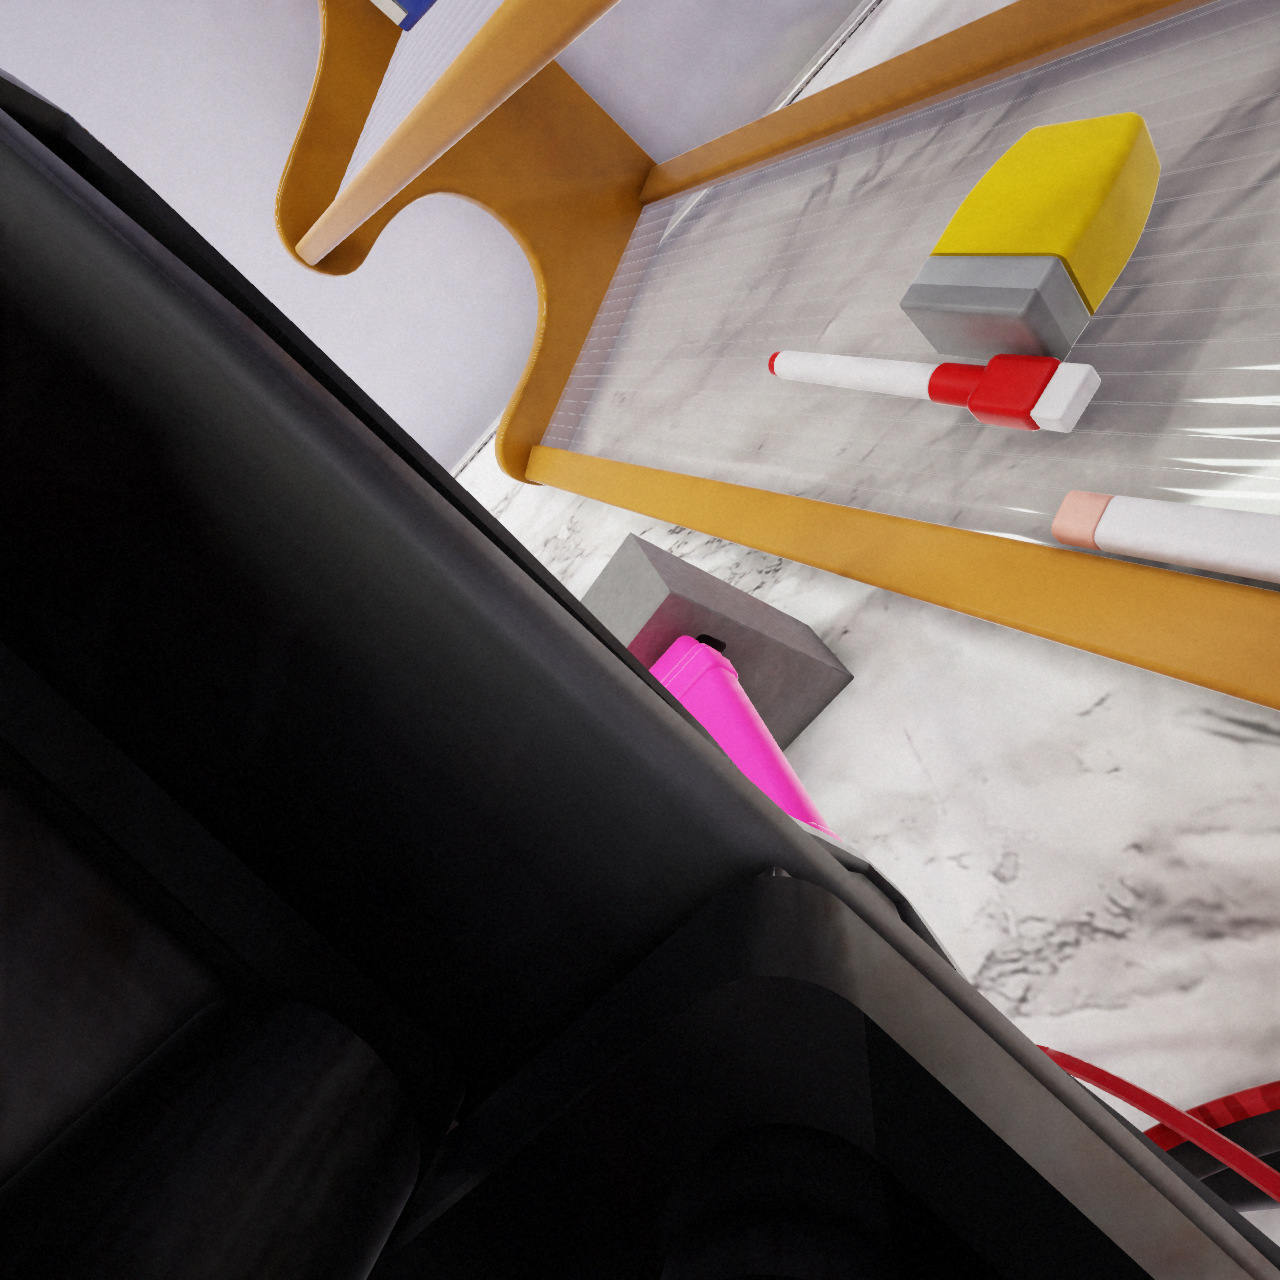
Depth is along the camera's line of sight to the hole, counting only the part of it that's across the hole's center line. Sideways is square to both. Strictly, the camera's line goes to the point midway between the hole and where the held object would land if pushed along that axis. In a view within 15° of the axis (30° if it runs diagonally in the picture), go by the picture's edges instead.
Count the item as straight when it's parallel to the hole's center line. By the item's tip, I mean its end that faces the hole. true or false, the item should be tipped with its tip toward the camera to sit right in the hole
true
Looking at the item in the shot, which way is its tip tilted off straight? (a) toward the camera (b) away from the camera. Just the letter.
b
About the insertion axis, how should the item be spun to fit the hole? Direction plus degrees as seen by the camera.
CCW 4°
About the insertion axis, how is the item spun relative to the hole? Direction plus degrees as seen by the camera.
CW 4°
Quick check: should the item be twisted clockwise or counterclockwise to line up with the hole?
counterclockwise
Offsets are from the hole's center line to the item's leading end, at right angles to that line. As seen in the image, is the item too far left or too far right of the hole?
Too far left
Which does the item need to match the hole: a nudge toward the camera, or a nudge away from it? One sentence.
It needs a nudge away from the camera.
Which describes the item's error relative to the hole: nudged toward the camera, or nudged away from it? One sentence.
It's nudged toward the camera.
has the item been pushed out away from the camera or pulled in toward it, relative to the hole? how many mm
pulled in toward the camera, 9.9 mm
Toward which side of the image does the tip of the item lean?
Right
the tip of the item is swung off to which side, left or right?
right
